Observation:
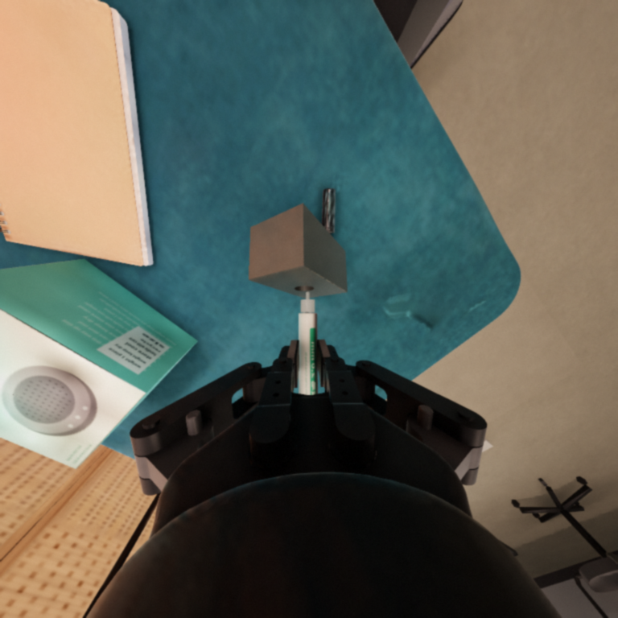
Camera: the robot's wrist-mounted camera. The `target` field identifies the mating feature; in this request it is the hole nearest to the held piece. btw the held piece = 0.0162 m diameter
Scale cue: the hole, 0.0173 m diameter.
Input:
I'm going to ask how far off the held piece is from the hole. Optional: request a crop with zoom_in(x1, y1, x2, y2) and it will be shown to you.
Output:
zoom_in(270, 240, 370, 340)
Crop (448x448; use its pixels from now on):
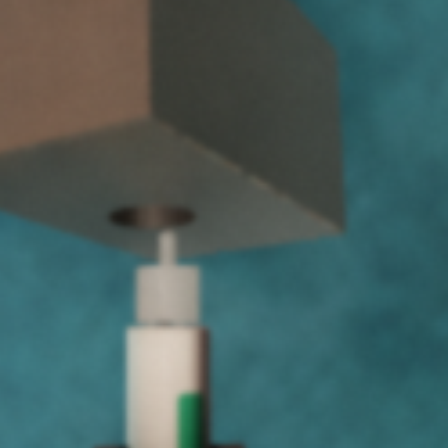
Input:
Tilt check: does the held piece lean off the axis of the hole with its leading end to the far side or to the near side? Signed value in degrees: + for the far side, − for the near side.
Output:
-6
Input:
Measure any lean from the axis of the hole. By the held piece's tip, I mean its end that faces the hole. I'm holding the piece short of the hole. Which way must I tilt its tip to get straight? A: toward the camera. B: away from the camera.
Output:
B
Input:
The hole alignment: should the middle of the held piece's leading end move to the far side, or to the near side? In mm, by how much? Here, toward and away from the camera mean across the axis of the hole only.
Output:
Unclear from this view: probably between 4 mm to the near side and 8 mm to the far side. I'd look again from closer, or from another side.
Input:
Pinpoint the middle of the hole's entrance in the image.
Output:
[152, 217]
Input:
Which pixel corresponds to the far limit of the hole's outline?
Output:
[153, 228]
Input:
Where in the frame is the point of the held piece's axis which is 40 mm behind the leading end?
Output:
[169, 436]
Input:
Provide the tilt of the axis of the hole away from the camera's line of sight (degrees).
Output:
75 degrees
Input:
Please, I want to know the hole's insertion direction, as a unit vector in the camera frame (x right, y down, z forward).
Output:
[-0.02, -0.99, 0.16]
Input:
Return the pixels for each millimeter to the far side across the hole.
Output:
1.3
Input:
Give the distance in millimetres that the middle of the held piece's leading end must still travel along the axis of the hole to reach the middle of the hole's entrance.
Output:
3 mm
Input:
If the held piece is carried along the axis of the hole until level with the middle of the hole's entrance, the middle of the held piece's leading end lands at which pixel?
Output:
[167, 214]
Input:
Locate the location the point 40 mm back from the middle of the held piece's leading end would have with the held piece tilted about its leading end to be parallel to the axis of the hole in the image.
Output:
[170, 437]
